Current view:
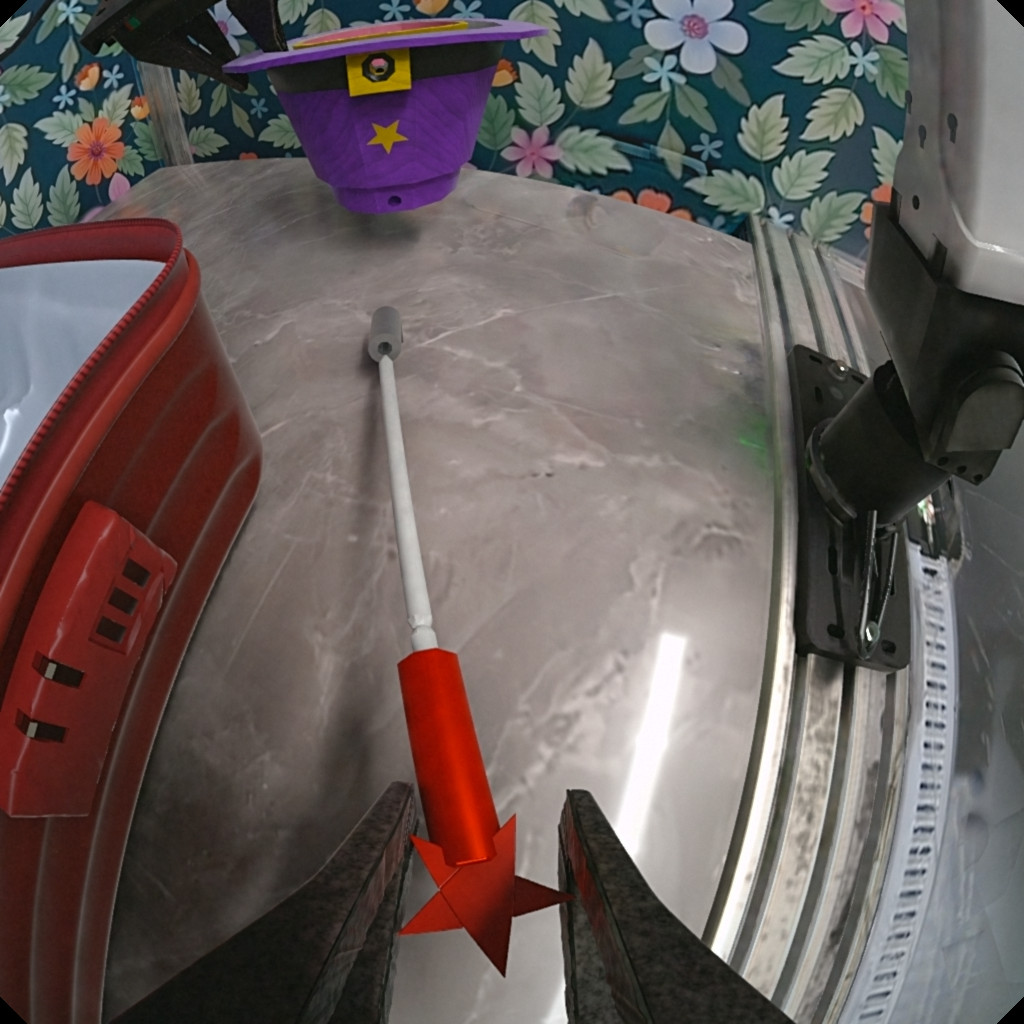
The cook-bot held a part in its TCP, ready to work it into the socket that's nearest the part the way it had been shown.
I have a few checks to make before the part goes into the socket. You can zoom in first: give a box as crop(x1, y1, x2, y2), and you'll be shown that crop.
crop(340, 310, 440, 410)
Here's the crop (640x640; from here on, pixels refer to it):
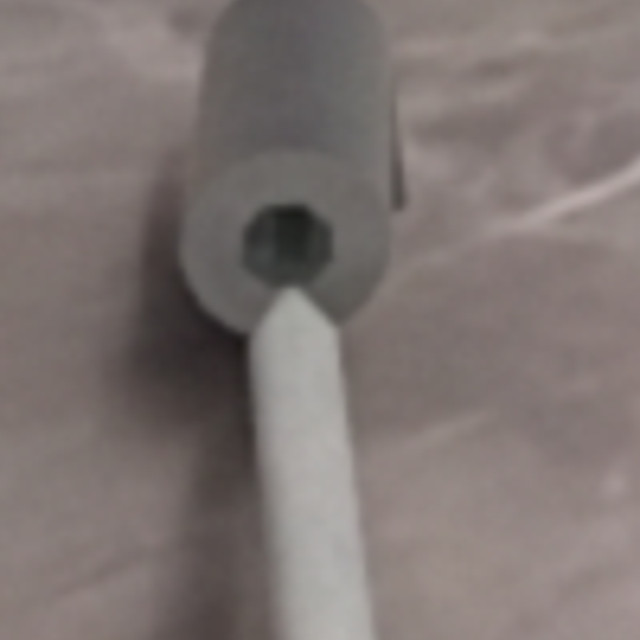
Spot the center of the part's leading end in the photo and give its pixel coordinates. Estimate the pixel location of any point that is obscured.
(289, 299)
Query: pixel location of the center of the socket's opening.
(286, 246)
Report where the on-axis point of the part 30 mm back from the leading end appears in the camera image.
(309, 510)
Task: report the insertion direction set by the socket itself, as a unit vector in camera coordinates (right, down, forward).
[-0.20, -0.69, 0.69]
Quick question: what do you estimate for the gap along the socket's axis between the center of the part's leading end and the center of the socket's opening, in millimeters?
0 mm
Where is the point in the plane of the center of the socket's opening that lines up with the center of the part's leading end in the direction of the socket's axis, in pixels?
(289, 298)
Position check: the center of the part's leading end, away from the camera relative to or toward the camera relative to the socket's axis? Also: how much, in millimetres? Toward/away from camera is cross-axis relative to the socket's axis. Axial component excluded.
away, 4 mm
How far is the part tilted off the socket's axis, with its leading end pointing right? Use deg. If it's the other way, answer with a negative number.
-3
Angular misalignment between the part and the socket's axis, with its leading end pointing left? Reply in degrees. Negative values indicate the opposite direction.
3
